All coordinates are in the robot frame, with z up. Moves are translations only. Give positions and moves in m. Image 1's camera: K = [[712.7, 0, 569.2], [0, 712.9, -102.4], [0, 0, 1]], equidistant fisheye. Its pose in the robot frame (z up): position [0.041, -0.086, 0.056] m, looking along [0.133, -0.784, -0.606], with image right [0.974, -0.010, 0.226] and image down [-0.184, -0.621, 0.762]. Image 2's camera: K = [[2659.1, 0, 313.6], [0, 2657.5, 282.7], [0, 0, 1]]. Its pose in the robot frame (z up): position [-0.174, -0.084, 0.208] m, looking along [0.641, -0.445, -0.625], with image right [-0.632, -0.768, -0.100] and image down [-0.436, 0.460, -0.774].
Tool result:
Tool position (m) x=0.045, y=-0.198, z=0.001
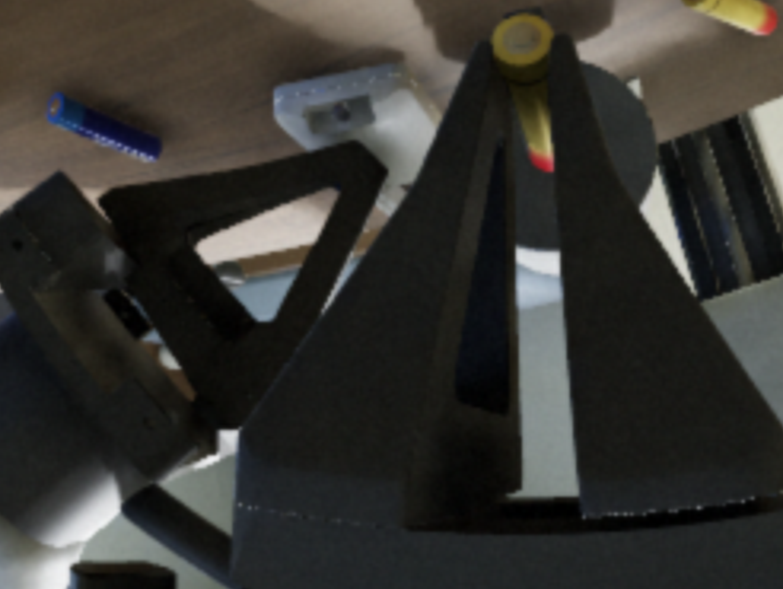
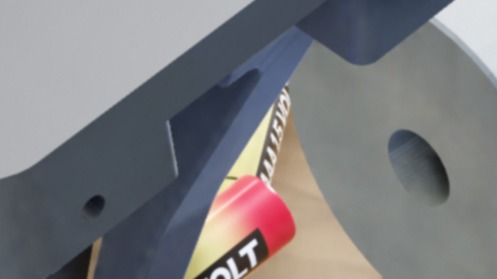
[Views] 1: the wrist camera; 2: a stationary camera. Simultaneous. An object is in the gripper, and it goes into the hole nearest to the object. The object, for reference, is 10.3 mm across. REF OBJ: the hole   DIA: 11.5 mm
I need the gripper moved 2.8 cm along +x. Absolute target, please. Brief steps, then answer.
Now at x=0.045, y=-0.198, z=0.001
Move by x=0.028, y=0.000, z=0.000
x: 0.045 + 0.028 = 0.073
y: -0.198 + 0.000 = -0.198
z: 0.001 + 0.000 = 0.001
So: x=0.073, y=-0.198, z=0.001

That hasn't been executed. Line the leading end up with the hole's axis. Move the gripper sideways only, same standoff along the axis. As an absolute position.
x=0.045, y=-0.198, z=-0.007
